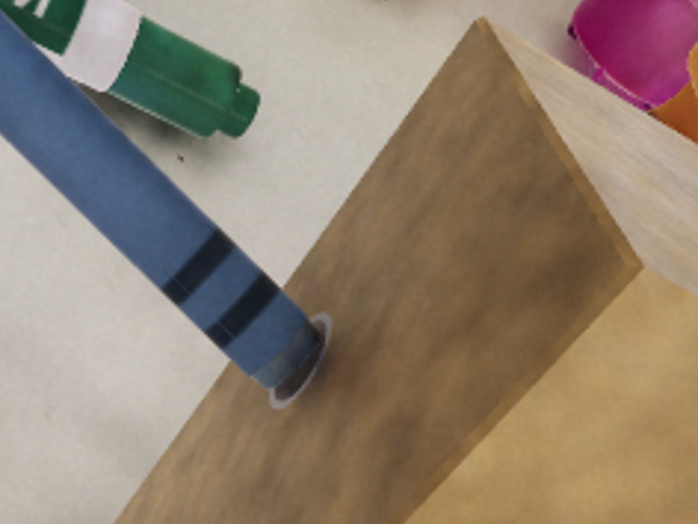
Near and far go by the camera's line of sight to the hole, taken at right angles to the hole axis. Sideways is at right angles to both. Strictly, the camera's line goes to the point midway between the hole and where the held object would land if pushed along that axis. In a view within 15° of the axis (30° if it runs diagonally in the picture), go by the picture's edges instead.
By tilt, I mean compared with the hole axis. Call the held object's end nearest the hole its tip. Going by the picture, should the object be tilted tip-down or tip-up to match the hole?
tip-up
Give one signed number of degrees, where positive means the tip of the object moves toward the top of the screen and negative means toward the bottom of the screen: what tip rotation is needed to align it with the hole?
17
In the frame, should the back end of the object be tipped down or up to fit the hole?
down
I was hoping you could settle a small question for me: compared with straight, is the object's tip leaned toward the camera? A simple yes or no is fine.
Yes
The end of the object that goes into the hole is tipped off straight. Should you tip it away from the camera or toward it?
away
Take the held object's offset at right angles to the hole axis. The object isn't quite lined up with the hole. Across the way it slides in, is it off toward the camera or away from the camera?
toward
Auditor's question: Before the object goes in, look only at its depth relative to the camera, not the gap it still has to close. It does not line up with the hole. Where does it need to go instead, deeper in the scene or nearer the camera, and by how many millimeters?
Deeper in the scene, 4 mm
